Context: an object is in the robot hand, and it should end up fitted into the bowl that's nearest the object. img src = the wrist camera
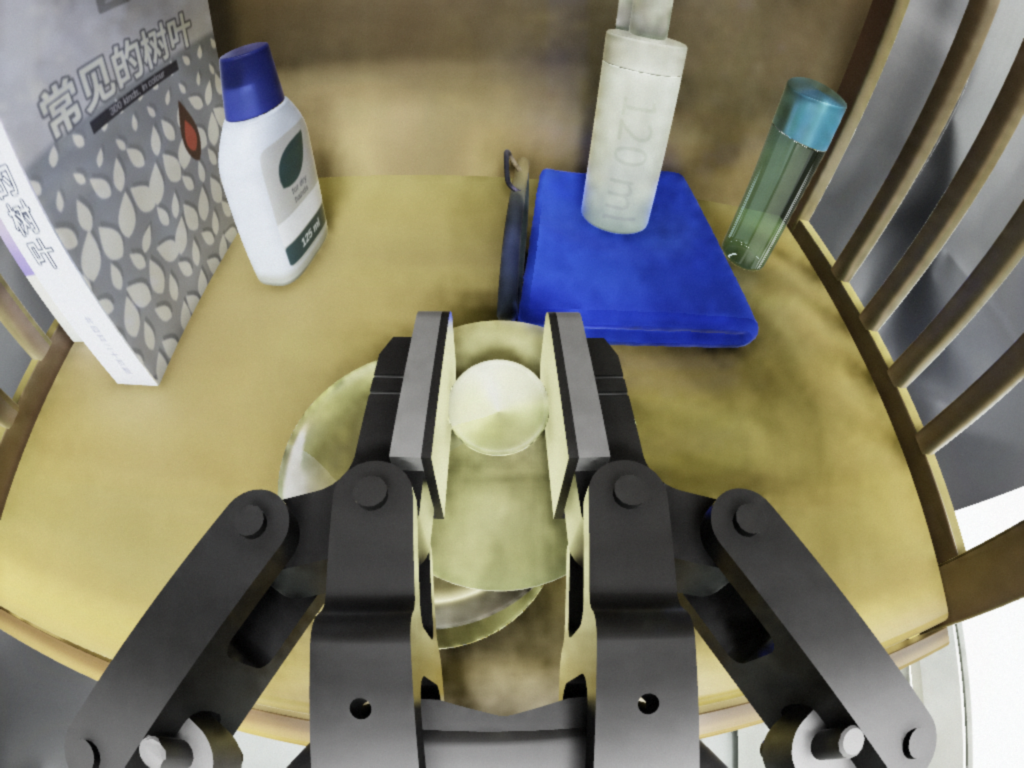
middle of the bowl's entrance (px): (421, 472)
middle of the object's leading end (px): (499, 445)
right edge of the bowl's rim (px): (564, 464)
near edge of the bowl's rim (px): (427, 618)
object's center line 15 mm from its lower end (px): (498, 427)
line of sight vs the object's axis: 16°
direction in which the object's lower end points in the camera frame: [-0.02, 0.41, 0.91]
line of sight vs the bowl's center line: 25°
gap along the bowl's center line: 15.9 mm
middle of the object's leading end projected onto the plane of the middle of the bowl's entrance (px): (496, 470)

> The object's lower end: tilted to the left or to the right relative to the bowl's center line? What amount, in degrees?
4° right

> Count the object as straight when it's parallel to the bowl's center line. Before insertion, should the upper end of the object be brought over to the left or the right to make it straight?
right

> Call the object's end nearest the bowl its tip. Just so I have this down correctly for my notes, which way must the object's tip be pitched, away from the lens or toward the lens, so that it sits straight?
Toward

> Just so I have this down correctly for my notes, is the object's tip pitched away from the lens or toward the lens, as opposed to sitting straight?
Away
